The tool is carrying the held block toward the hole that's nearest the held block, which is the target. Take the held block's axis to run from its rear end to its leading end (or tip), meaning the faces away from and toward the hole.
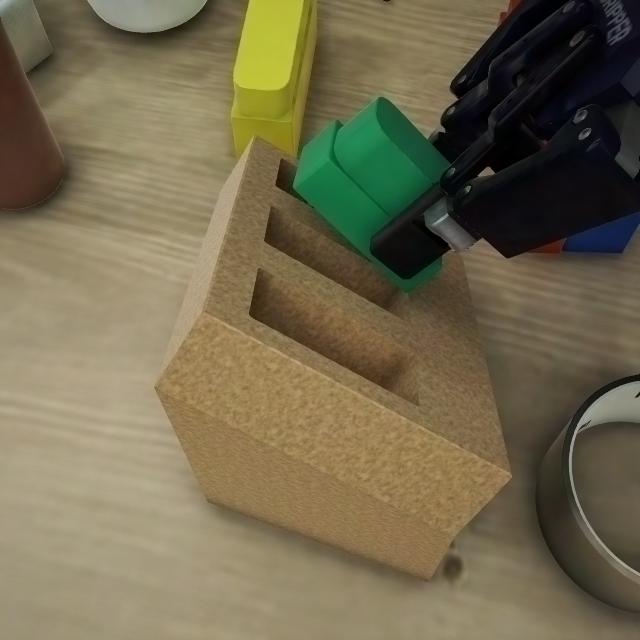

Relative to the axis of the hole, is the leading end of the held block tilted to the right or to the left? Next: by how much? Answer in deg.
left, 16°
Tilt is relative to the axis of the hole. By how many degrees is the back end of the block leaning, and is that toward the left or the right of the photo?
16°, toward the right.
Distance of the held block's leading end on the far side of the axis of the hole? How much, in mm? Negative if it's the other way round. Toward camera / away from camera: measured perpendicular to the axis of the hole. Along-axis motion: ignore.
15.2
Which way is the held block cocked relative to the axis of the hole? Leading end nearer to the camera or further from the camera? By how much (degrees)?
further, 5°
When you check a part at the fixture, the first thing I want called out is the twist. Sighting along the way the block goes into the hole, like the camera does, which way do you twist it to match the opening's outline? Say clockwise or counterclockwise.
clockwise
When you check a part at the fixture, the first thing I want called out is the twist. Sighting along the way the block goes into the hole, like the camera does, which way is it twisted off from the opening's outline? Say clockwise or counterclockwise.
counterclockwise
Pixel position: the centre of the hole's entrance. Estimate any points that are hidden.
(340, 263)
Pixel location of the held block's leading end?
(354, 220)
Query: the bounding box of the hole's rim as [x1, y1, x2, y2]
[263, 205, 411, 324]
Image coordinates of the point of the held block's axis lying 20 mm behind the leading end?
(393, 191)
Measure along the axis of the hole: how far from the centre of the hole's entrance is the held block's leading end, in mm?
12.0 mm
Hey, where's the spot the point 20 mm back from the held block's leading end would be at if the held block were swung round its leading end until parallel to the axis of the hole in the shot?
(383, 179)
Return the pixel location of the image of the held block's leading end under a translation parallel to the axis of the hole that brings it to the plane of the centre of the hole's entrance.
(338, 243)
